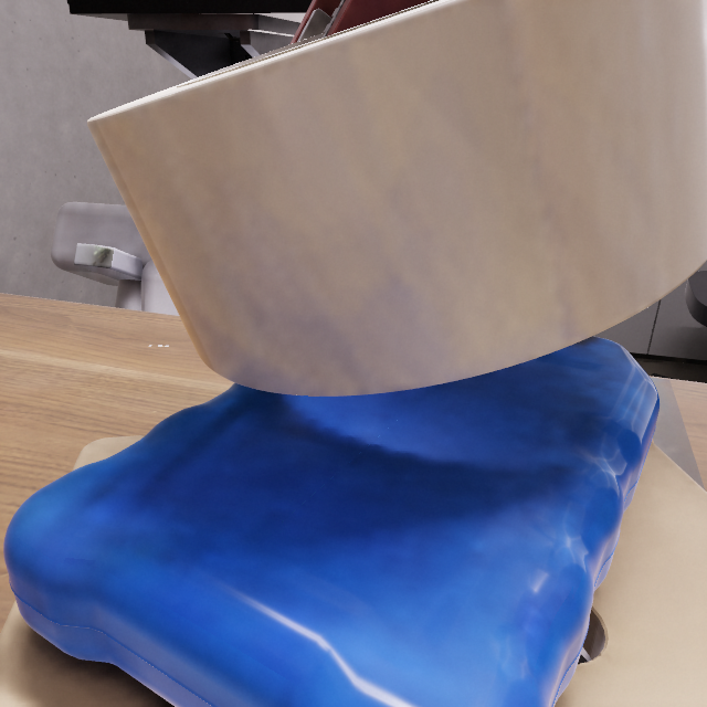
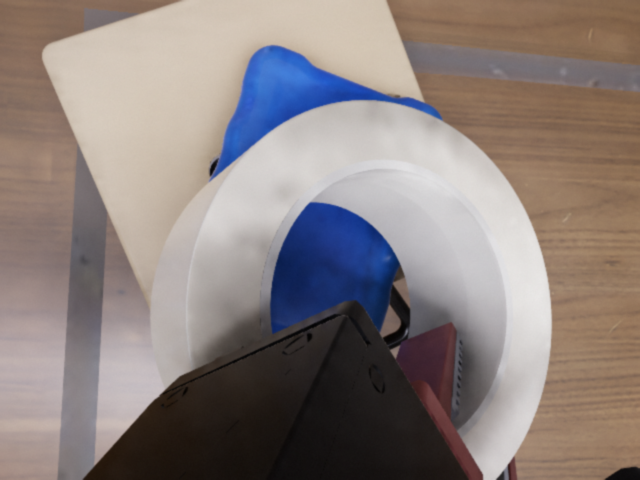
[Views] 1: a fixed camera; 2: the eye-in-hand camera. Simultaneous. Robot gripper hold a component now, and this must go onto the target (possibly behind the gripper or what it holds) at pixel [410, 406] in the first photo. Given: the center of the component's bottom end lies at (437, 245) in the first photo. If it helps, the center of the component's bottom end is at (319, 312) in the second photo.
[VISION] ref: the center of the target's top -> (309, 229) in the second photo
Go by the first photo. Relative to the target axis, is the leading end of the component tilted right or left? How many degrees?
17° right
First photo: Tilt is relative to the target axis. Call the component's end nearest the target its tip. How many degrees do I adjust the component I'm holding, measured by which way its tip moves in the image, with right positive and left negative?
-17°
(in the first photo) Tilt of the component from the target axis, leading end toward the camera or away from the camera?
Away
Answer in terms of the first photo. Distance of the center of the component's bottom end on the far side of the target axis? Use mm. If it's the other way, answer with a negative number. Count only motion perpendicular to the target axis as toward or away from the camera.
29.1
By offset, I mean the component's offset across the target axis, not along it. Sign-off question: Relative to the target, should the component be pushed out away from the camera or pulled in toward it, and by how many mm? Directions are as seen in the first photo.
In toward the camera, 29.1 mm
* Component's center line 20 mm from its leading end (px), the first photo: (416, 161)
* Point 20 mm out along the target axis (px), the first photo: (415, 316)
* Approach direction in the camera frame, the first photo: [-0.02, 0.91, 0.42]
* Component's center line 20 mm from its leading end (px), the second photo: (347, 311)
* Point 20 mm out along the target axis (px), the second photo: (317, 228)
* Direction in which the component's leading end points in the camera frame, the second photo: [-0.45, 0.13, 0.89]
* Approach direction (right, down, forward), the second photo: [-0.18, -0.01, 0.98]
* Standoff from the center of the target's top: 26.6 mm
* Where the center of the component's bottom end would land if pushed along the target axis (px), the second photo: (307, 302)
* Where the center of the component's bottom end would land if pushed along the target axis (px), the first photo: (430, 350)
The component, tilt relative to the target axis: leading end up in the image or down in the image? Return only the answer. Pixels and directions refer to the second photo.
Down
